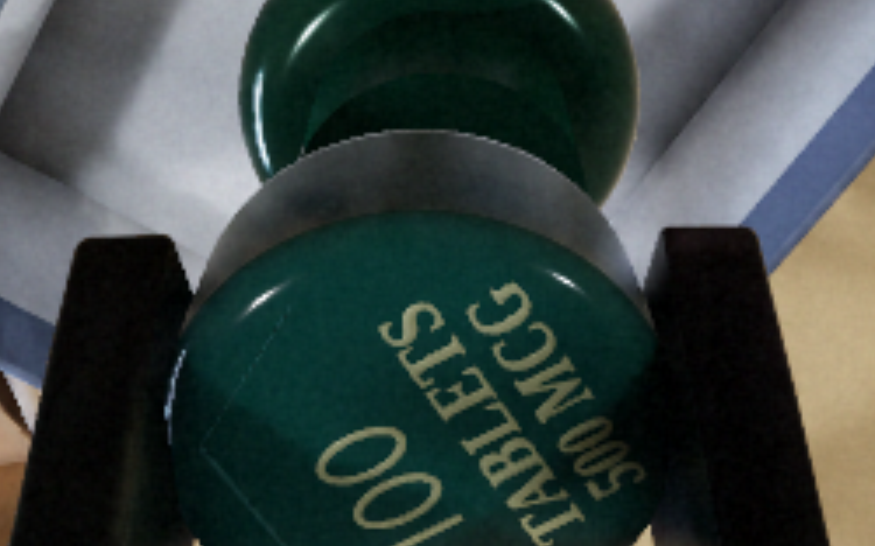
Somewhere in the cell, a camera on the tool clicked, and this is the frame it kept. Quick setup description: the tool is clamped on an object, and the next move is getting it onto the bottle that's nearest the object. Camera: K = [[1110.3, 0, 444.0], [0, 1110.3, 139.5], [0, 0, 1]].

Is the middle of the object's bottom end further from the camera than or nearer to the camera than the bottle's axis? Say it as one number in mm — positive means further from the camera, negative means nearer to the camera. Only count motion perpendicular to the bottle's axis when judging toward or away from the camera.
1.9

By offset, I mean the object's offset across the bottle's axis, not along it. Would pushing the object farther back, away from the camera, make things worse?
Yes

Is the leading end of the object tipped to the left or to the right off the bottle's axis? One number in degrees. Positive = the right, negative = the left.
-0.7

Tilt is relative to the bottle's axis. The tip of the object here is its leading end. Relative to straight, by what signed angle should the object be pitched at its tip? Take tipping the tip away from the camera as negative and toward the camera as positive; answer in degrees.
+1.8°

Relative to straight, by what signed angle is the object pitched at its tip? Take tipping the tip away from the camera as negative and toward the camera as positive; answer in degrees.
-1.8°
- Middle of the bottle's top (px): (439, 210)
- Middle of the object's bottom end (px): (419, 329)
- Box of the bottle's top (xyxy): [291, 73, 587, 334]
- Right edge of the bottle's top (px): (588, 211)
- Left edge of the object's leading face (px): (198, 328)
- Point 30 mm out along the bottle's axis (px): (440, 389)
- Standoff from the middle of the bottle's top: 19.0 mm
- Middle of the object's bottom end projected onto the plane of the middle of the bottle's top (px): (422, 225)
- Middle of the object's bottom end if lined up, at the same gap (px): (440, 312)
